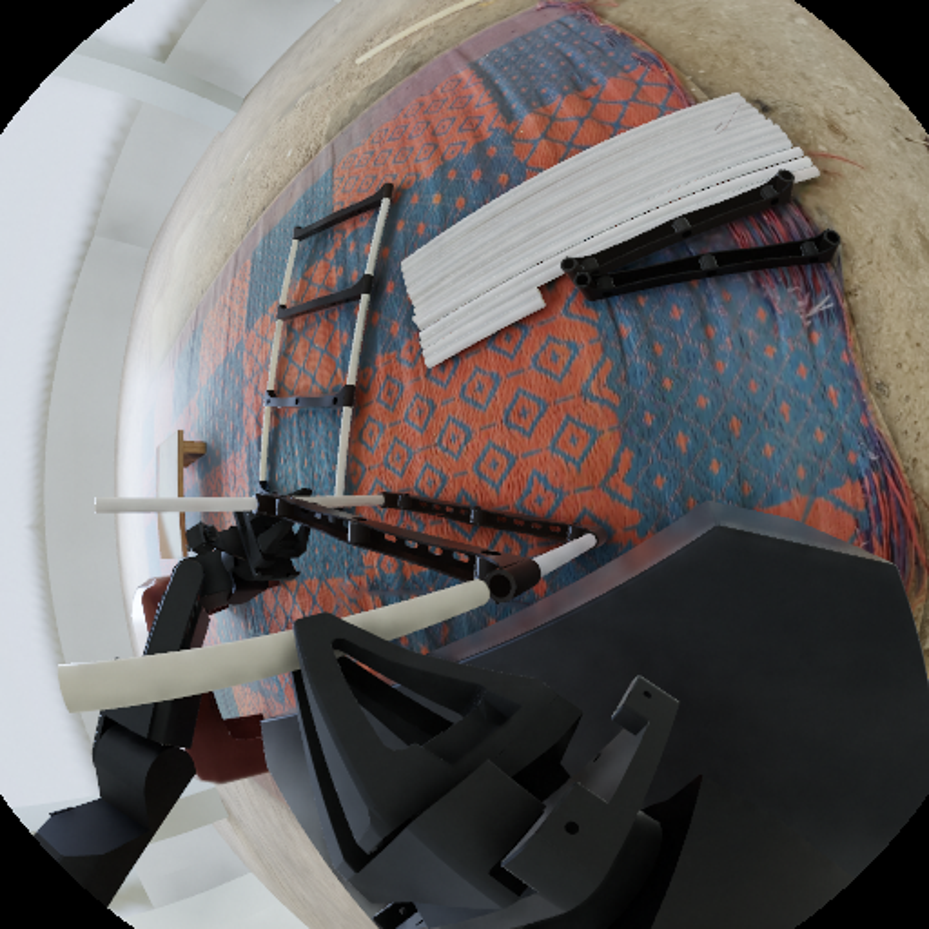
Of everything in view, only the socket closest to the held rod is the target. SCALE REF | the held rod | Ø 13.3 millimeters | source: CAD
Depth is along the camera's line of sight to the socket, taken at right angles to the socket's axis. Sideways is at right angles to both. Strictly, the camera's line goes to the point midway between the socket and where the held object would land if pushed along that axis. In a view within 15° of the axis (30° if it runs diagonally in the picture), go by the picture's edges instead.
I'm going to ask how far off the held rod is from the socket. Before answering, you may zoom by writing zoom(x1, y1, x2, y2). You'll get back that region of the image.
zoom(350, 500, 540, 690)
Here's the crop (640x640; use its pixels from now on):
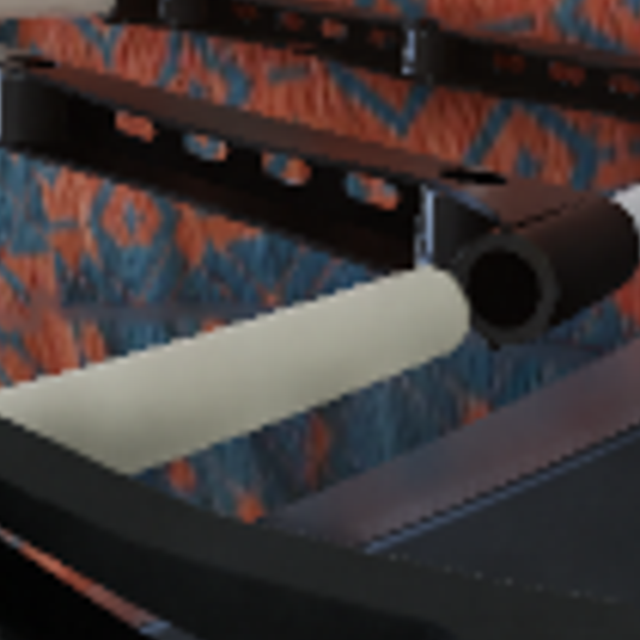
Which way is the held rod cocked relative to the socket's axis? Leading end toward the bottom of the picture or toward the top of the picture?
Down
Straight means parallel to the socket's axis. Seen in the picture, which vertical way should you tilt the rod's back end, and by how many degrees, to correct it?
Down, 2°
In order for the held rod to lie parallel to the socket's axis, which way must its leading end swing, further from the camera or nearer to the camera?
Further
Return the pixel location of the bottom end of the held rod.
(431, 310)
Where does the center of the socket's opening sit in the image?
(503, 289)
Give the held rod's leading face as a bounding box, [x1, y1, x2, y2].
[396, 266, 468, 353]
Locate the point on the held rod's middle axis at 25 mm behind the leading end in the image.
(318, 351)
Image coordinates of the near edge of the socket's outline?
(536, 274)
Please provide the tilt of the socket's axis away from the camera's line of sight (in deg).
32°
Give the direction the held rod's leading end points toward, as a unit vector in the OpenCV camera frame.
[0.63, 0.03, 0.78]
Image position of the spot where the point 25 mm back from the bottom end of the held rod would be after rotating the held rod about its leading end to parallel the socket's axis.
(331, 352)
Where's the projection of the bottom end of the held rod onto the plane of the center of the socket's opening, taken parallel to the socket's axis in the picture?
(503, 278)
